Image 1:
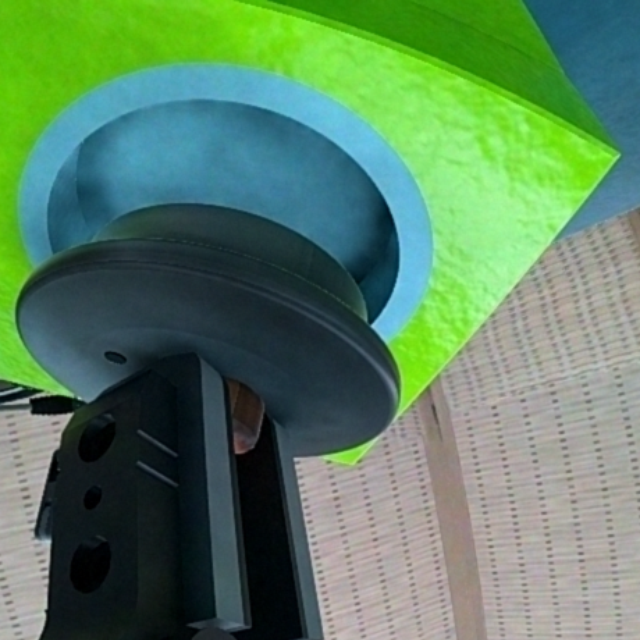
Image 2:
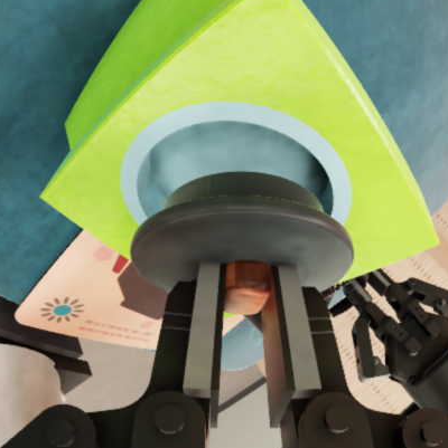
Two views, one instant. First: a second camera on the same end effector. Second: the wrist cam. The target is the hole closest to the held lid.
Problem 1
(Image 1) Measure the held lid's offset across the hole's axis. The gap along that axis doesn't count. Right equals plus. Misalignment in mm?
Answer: 2.7 mm
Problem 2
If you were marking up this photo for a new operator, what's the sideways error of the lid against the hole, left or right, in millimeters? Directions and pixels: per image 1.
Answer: Right, 2.7 mm
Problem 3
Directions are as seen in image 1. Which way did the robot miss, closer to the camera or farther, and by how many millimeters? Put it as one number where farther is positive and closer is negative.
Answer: +2.4 mm
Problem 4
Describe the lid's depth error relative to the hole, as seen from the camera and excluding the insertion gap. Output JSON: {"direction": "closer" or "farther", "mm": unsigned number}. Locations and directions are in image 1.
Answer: {"direction": "farther", "mm": 2.4}
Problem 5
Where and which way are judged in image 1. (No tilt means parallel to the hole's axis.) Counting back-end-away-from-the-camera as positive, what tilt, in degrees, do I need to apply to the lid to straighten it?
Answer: -9.7 degrees
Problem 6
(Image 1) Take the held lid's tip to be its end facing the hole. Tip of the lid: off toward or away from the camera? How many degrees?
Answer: Toward, 9.7°
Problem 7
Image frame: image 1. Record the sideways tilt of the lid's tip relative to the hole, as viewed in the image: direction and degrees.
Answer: Right, 2.5°
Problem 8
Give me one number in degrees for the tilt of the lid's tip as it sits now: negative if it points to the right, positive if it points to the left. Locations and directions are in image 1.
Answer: -2.5°
